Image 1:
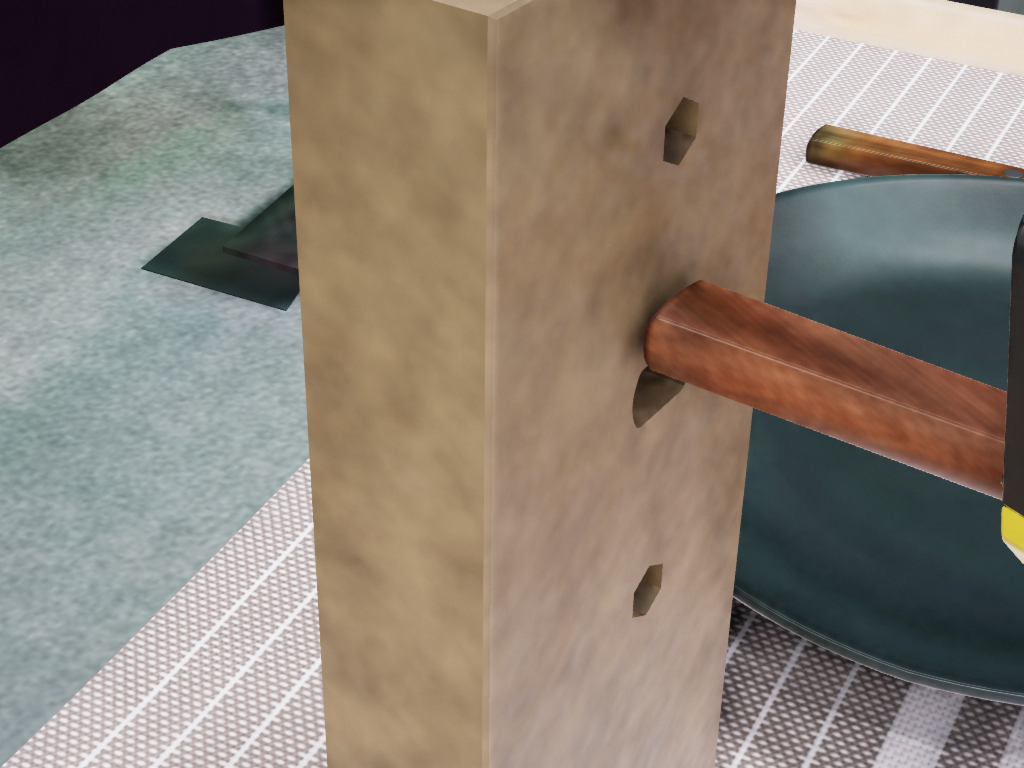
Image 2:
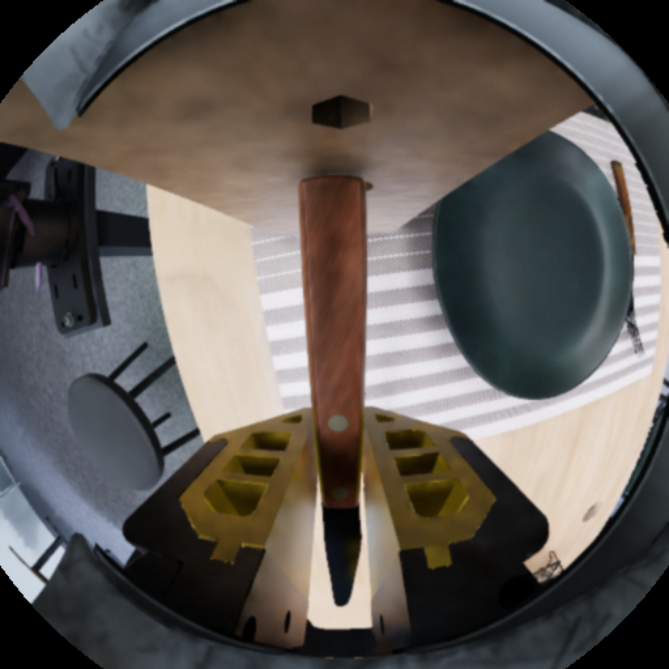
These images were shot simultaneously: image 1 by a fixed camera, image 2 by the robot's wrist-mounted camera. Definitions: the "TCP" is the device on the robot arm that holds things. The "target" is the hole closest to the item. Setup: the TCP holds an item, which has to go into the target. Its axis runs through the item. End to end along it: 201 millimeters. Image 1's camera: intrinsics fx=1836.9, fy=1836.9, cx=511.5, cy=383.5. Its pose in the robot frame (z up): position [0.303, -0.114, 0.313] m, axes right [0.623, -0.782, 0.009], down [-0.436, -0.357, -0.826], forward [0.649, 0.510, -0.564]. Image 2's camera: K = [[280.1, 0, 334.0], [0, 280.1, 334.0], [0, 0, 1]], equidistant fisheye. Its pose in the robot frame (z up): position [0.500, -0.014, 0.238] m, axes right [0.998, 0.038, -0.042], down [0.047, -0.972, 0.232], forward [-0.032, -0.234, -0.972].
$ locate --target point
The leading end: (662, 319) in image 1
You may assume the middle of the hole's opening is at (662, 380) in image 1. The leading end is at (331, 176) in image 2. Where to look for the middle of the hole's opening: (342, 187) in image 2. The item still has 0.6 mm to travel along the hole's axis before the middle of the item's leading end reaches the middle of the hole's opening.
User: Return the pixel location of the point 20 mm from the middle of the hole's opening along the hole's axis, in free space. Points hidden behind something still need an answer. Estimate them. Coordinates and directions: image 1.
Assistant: (780, 424)
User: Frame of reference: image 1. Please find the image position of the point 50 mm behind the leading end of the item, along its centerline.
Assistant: (983, 435)
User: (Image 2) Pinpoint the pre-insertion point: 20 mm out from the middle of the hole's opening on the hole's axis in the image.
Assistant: (344, 254)
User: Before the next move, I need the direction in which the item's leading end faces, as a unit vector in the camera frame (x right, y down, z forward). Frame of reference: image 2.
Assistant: [-0.03, -0.97, -0.23]
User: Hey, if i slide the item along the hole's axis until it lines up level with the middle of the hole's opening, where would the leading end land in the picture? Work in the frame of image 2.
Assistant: (331, 173)
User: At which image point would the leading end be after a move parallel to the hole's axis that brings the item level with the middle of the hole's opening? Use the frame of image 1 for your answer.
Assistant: (658, 318)
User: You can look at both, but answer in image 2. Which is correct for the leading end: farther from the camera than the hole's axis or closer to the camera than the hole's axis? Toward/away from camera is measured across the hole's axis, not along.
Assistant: closer
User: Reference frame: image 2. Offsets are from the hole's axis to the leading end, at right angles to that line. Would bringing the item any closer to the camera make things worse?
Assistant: Yes
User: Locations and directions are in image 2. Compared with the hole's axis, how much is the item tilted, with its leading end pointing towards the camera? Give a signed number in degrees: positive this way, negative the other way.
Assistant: 0
